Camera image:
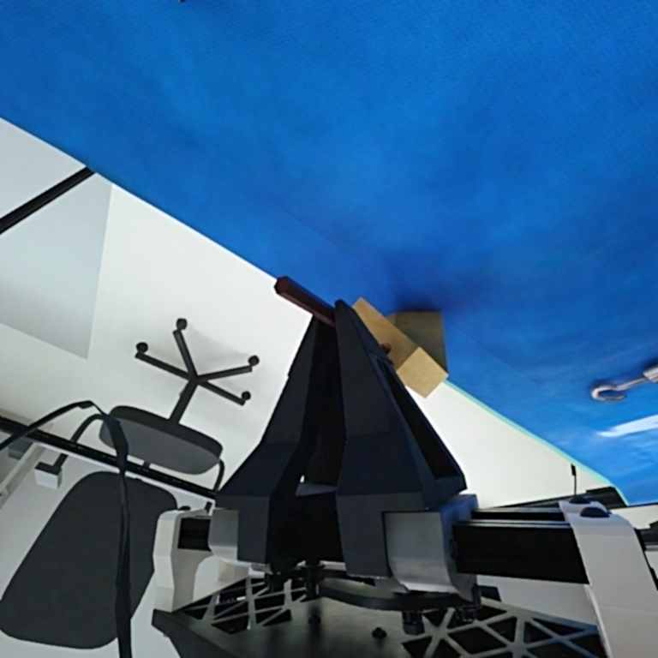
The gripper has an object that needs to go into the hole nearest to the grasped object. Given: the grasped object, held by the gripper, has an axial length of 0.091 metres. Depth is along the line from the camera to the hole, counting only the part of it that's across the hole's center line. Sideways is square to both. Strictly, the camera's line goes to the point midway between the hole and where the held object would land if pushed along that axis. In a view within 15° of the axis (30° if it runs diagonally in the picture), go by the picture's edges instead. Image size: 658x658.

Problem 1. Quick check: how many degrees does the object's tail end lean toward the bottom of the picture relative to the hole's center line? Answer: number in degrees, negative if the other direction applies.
3
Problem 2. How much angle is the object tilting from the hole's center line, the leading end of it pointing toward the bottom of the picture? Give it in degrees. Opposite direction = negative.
-3
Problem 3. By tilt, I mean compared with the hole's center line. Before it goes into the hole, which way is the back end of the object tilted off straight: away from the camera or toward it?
The back end is tilted 7° toward the camera.
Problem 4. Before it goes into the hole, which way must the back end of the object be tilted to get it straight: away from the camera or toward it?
The back end must be tilted 7° away from the camera.
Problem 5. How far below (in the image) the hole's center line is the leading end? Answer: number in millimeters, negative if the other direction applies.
0.3
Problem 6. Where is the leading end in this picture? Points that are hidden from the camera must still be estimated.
(382, 347)
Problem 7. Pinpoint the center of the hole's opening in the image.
(384, 349)
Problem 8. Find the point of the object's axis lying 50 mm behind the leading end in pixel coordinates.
(339, 321)
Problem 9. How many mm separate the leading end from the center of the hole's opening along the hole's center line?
2.8 mm
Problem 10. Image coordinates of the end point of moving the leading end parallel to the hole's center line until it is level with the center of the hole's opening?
(384, 349)
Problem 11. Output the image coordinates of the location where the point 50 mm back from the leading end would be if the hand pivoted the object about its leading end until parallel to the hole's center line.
(334, 309)
